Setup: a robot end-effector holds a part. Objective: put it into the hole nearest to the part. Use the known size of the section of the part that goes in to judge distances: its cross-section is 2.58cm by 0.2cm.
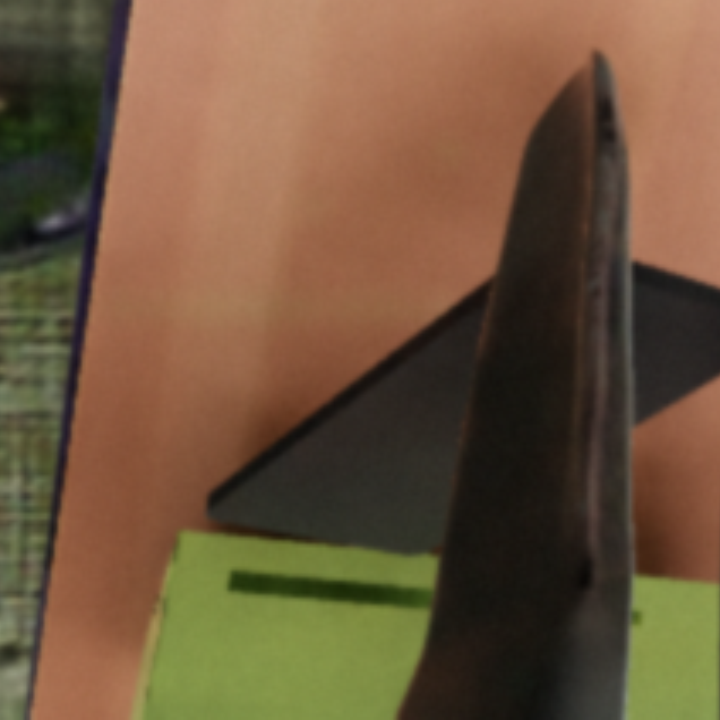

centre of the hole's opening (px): (334,590)
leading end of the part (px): (313,530)
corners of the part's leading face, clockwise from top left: (202,500), (418,540), (417,558), (199,519)
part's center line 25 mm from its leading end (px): (428,452)
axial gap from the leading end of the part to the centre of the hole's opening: 36 mm
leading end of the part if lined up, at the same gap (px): (391,476)
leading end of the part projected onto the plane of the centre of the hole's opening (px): (264,641)
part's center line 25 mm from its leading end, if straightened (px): (356,433)
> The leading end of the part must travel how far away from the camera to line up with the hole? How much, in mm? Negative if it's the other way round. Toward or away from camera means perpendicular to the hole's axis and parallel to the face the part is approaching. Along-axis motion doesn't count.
9
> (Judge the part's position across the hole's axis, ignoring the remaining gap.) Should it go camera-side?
No.
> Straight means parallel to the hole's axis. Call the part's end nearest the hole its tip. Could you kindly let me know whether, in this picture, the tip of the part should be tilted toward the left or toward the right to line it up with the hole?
The tip should be tilted toward the right.
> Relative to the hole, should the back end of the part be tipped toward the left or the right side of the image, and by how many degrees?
Toward the left side, 17 degrees
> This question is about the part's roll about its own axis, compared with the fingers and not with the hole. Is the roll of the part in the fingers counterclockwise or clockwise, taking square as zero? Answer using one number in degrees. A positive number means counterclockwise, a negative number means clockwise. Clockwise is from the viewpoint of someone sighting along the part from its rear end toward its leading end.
1
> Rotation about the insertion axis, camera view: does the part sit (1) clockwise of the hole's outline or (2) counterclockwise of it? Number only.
2
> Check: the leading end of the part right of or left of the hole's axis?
left
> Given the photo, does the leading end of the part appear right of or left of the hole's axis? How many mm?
5 mm left
